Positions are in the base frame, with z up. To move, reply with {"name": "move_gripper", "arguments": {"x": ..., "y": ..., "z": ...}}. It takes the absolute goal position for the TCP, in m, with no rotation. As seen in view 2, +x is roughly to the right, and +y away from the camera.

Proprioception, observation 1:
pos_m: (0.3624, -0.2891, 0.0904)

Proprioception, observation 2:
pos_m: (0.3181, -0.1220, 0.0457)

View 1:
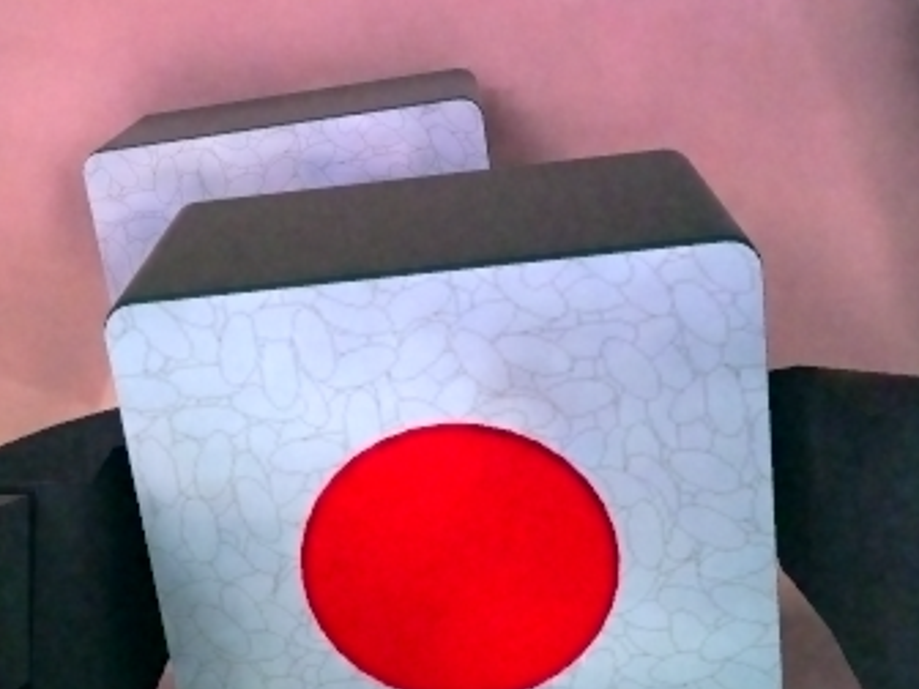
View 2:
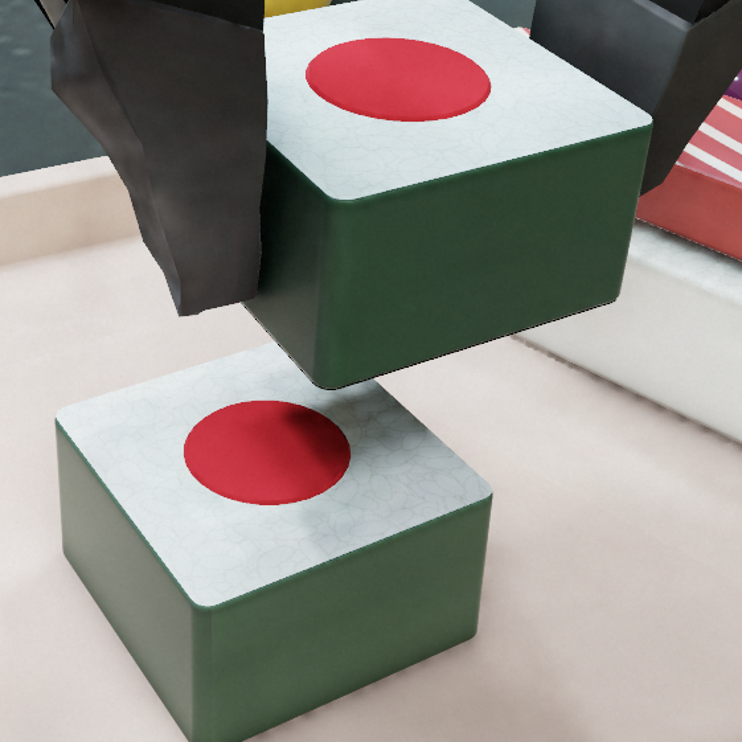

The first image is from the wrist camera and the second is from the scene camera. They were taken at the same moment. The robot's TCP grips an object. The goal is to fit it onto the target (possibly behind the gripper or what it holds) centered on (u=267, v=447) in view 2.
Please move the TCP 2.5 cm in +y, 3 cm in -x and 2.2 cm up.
{"name": "move_gripper", "arguments": {"x": 0.2881, "y": -0.0970, "z": 0.0677}}

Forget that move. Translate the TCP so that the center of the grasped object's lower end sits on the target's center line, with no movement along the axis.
{"name": "move_gripper", "arguments": {"x": 0.3057, "y": -0.1261, "z": 0.0457}}
